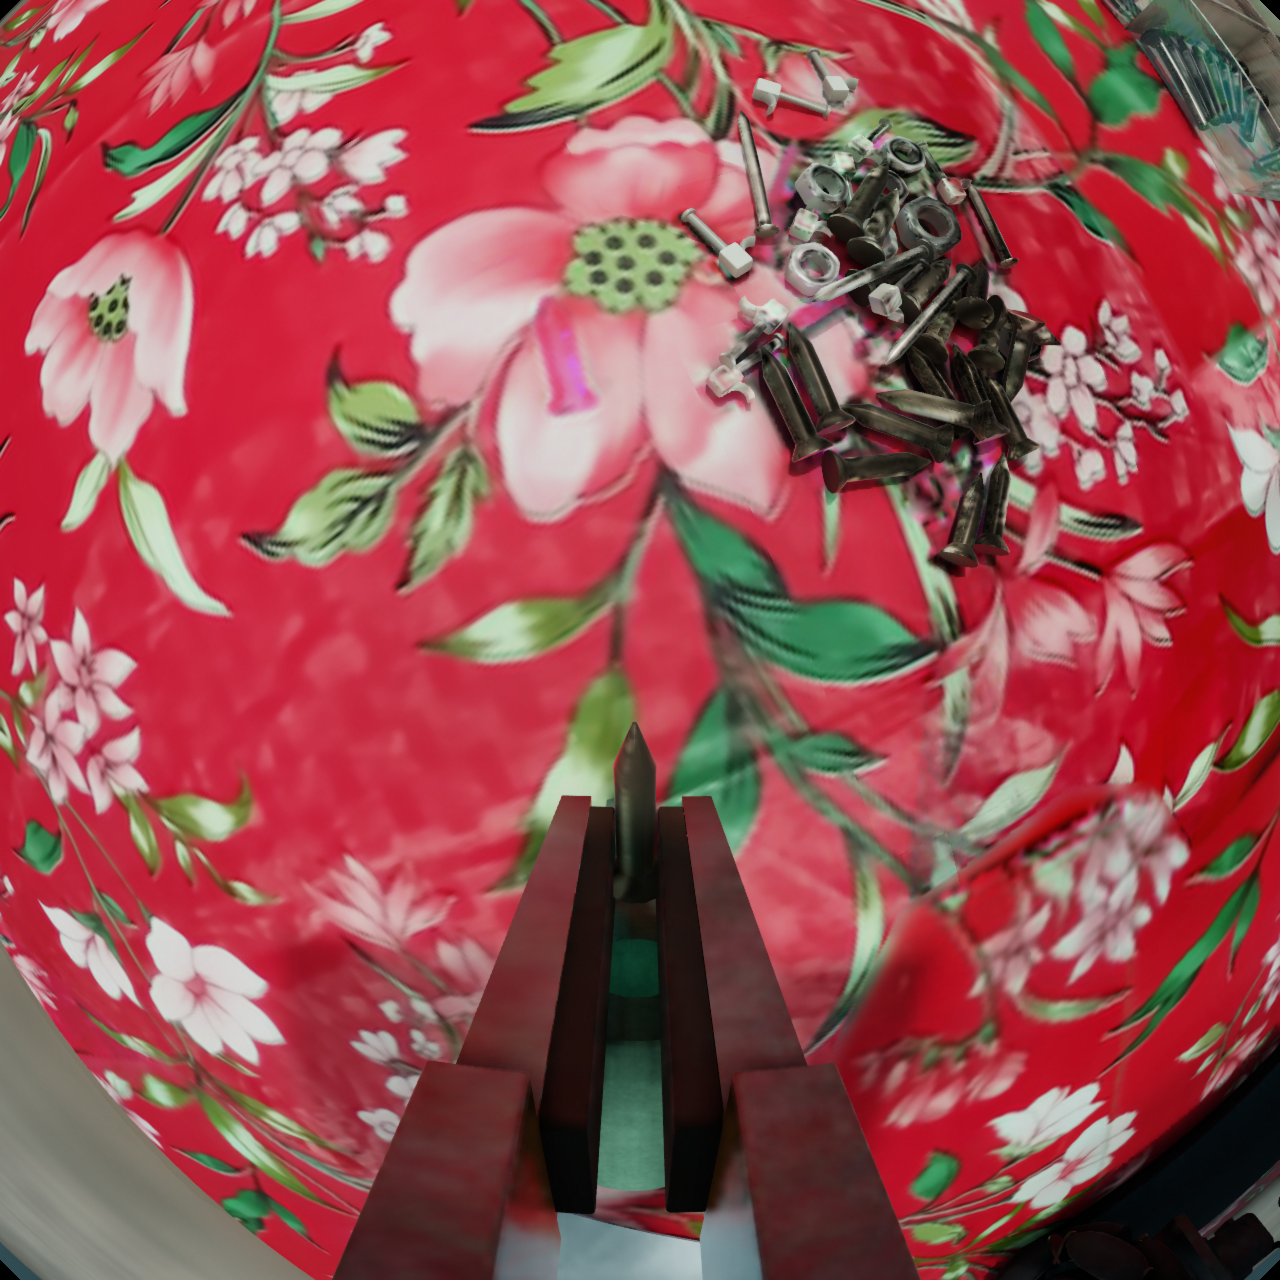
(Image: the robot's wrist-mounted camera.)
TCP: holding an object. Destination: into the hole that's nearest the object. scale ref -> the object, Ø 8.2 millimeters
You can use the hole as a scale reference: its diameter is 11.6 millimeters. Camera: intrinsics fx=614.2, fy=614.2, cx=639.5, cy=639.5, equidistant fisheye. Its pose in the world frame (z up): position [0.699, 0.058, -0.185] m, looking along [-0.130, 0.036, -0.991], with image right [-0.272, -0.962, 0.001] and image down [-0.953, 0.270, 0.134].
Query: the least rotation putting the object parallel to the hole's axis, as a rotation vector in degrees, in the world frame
[6, 19, -1]

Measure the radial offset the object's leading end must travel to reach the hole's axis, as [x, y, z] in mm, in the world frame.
[0.0, -0.1, 9.3]

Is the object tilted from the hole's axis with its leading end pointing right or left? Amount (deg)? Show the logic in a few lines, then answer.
Leading end at [635, 878]
20 mm back along its center line: [634, 755]
If it were straight, that would be at [638, 726]
The difference has a component of 2.8 px left
At about 9.12 px/mm, that's 2.8 / 9.12 = 0.3 mm
Its rear end leans asin(0.3 / 20) = 1° that way, so its leading end points right
So: right, 1°

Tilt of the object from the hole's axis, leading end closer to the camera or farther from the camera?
farther

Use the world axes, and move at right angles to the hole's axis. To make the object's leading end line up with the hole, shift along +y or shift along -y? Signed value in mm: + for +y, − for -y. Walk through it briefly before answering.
Move right ≈ 0.2 mm, along [-0.29, -0.96, 0.00]
Move farther from the camera ≈ -9.3 mm, along [0.00, 0.00, -1.00]
y: 0.2 × -0.96 + -9.3 × 0.0 = -0.2 mm
So: -0.2

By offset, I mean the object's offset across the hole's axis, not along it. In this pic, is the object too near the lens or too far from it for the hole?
Too far

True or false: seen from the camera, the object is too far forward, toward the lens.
False

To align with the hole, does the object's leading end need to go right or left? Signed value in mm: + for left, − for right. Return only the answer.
-0.2
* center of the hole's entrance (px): [635, 966]
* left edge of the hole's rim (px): [586, 965]
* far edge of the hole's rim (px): [636, 938]
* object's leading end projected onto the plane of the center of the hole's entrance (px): [635, 923]
